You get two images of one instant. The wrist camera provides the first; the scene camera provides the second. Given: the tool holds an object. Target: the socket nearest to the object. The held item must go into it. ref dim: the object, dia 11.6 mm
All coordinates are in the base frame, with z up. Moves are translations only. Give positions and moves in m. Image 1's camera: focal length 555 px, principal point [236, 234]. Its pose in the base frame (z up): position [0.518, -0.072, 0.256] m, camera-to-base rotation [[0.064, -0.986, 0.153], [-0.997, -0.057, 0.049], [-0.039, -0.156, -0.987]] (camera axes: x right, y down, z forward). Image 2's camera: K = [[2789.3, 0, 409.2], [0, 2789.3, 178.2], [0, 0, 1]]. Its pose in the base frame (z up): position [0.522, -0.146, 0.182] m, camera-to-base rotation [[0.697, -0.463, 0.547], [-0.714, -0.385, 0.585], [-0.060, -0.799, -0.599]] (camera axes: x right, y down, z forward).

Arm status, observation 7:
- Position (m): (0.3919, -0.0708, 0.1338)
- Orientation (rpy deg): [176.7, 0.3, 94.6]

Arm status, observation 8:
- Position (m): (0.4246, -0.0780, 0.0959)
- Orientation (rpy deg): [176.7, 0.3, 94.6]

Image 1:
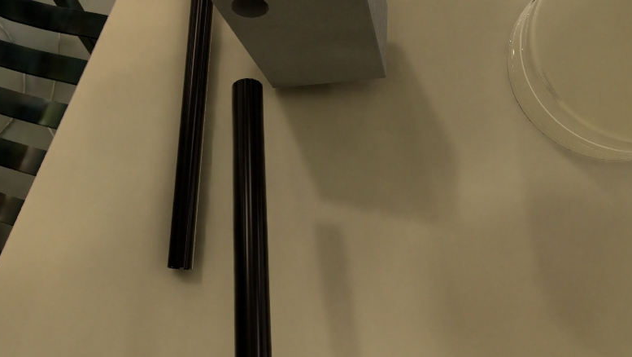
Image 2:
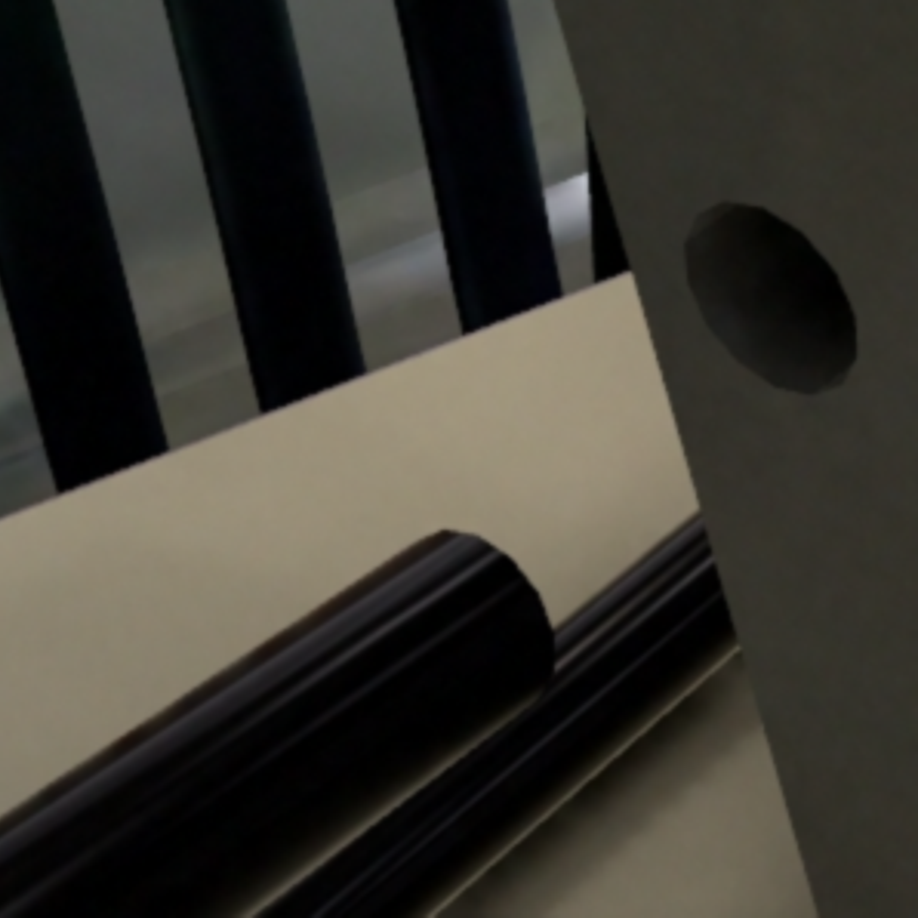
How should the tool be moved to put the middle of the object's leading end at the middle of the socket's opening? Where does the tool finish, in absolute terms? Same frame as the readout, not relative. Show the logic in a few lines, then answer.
Now at (0.4246, -0.0780, 0.0959)
Move by (0.0279, 0.0006, 0.0065)
x: 0.4246 + 0.0279 = 0.4525
y: -0.0780 + 0.0006 = -0.0774
z: 0.0959 + 0.0065 = 0.1024
Answer: (0.4525, -0.0774, 0.1024)
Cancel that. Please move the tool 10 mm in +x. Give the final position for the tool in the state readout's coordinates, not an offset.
(0.4346, -0.0780, 0.0959)
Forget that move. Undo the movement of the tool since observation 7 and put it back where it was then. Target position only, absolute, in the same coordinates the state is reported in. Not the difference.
(0.3919, -0.0708, 0.1338)
